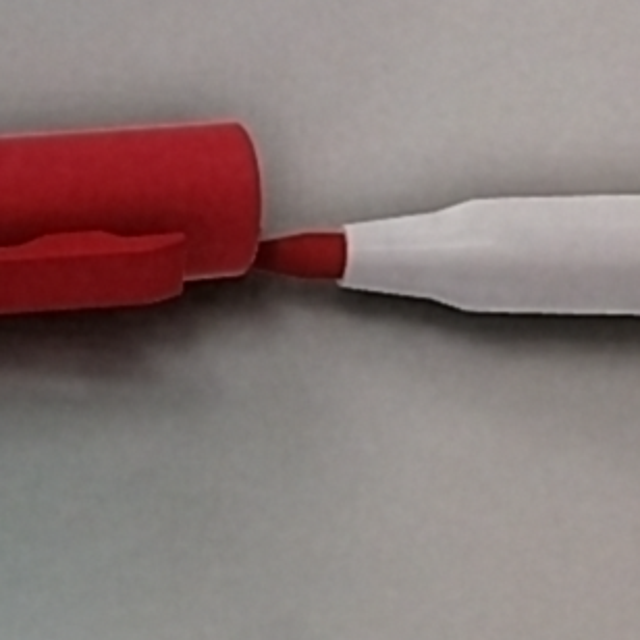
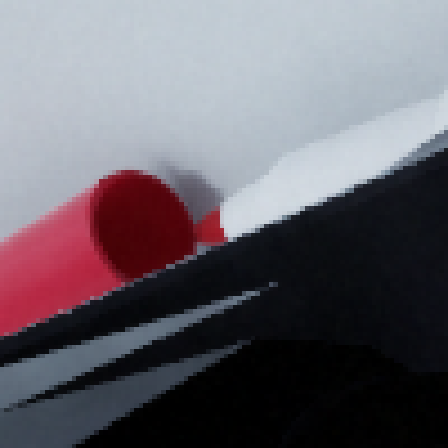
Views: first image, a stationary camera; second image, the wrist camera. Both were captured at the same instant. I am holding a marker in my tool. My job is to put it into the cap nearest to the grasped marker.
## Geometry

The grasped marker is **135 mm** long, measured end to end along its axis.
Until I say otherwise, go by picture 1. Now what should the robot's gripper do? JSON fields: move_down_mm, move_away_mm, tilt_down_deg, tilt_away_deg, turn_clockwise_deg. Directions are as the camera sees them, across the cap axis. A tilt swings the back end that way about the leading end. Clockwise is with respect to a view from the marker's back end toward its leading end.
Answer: {"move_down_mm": -4.2, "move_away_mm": -2.2, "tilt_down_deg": -4, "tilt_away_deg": 6, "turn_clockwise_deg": 0}
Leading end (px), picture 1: (245, 256)
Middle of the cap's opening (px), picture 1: (239, 198)
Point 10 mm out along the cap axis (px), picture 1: (382, 186)
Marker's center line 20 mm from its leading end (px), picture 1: (538, 254)
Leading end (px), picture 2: (196, 234)
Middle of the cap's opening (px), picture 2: (144, 230)
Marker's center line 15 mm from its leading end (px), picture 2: (304, 201)
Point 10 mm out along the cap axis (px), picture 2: (208, 192)
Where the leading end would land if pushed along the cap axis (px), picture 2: (191, 237)
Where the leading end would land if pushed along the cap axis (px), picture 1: (233, 257)

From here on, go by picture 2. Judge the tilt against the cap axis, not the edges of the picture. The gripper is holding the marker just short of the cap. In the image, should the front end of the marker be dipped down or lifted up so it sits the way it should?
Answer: down

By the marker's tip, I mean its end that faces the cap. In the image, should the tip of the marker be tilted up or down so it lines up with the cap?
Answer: down
